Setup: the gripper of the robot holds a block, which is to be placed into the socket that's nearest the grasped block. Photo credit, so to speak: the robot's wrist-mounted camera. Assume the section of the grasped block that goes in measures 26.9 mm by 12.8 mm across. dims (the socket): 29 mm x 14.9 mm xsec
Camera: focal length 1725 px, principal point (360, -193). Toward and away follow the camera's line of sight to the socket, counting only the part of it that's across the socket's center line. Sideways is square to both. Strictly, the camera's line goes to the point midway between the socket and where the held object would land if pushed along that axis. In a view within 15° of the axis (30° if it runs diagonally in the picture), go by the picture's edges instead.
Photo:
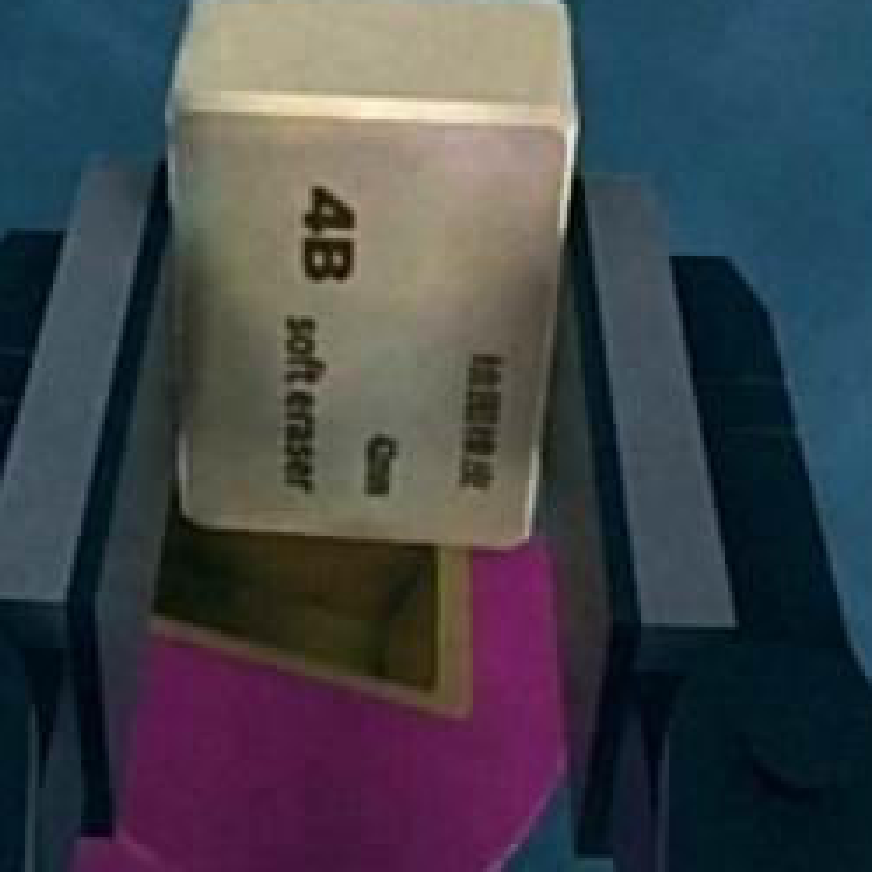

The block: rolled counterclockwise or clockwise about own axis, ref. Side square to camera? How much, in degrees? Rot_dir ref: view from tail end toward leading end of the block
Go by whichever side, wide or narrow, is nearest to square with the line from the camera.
clockwise, 2 deg
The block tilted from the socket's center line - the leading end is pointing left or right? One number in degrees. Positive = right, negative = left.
18
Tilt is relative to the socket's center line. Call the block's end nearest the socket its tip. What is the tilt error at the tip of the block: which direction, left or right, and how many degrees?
Right, 18°
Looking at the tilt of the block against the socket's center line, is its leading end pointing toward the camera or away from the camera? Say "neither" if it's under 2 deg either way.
away
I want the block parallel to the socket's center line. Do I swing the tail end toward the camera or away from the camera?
away
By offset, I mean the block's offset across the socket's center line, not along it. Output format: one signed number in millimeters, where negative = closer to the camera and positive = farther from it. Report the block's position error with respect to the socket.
-4
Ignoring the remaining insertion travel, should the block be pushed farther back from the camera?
Yes.
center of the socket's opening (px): (284, 572)
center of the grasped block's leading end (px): (360, 477)
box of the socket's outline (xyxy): [111, 456, 438, 695]
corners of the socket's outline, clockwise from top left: (139, 456), (438, 545), (437, 695), (111, 602)
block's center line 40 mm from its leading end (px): (366, 86)
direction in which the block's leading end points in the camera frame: [-0.01, 0.86, 0.51]
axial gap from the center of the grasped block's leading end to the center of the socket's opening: 19 mm
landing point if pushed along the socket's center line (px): (280, 619)
